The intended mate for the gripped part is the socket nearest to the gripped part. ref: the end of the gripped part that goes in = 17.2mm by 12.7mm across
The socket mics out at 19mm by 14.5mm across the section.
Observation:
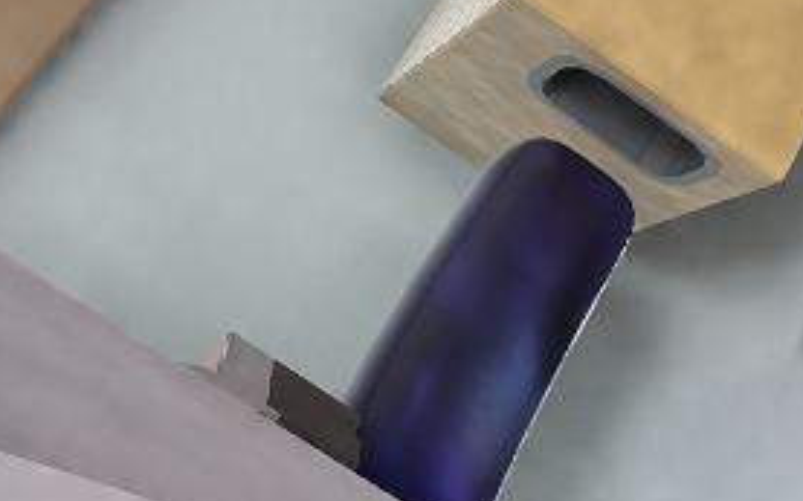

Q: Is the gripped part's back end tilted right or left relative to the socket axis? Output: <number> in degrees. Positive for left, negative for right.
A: -1
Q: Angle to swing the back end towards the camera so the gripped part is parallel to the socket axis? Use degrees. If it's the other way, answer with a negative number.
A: -4
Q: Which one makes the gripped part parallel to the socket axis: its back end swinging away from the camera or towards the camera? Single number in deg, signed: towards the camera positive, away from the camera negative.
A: -4
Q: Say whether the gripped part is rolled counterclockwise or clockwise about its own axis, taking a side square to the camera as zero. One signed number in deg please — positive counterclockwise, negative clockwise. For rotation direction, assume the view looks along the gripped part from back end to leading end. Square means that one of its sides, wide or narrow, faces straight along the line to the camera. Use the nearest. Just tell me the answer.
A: -14
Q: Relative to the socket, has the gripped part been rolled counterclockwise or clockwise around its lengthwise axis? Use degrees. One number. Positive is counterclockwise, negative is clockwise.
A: -1
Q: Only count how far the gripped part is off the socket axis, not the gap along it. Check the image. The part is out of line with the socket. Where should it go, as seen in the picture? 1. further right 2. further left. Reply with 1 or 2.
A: 1
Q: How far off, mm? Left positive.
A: 1.8 mm
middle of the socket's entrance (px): (622, 123)
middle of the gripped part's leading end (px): (577, 167)
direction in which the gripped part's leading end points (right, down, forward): [0.43, -0.75, 0.50]
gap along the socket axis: 7.0 mm
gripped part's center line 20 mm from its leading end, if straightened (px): (483, 325)
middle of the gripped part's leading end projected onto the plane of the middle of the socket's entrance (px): (608, 115)
